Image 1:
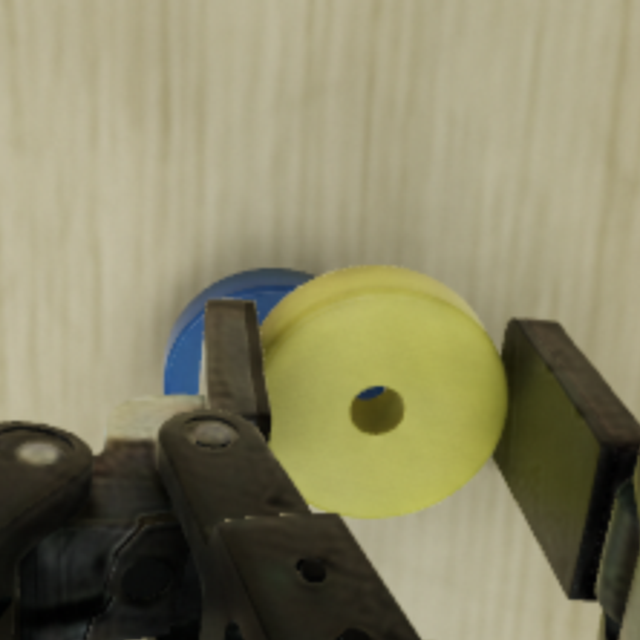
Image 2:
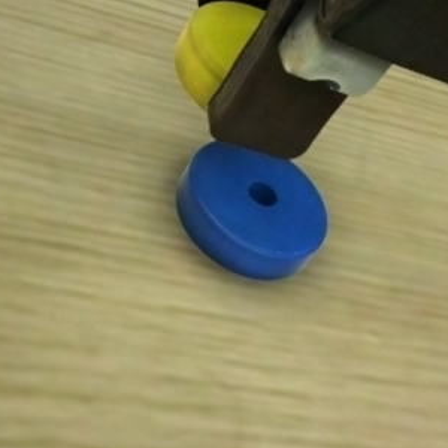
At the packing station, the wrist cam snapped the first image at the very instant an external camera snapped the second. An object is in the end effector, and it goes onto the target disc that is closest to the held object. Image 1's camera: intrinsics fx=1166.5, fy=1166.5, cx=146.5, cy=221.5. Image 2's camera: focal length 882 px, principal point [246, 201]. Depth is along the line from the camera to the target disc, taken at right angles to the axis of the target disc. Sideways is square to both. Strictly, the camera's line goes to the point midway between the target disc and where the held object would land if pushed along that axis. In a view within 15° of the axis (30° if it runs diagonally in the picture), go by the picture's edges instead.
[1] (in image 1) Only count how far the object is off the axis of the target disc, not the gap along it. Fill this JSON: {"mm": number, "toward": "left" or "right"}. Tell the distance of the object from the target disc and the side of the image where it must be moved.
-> {"mm": 15, "toward": "left"}
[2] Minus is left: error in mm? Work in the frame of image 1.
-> 15 mm
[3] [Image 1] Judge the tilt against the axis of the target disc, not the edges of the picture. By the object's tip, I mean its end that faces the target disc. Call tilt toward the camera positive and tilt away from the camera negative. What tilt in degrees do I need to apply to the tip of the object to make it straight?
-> -2°
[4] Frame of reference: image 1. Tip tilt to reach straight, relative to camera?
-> 2° away from the camera.
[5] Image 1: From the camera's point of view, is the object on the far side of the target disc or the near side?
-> The near side
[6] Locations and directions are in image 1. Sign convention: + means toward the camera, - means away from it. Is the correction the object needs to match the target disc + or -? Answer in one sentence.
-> The correction is -.
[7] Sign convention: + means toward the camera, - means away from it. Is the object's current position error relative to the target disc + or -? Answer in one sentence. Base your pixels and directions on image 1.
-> The error is +.
